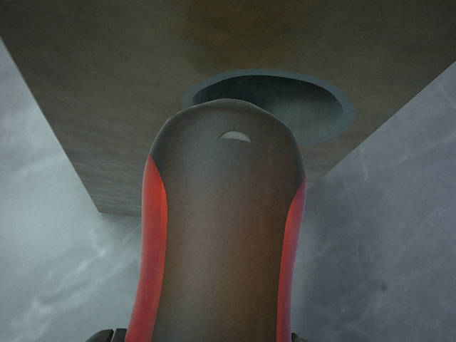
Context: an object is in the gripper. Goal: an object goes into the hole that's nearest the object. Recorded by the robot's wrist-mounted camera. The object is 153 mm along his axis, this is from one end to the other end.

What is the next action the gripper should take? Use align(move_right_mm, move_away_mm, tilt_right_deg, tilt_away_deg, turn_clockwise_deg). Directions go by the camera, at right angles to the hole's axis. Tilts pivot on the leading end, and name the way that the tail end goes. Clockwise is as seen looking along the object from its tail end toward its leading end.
align(4.8, 9.1, 0, -6, 0)
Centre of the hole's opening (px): [267, 114]
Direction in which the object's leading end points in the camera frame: [0.10, -0.97, 0.21]
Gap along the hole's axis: 4 mm
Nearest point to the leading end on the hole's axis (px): [265, 140]
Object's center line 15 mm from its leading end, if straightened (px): [220, 224]
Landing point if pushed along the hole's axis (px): [235, 82]
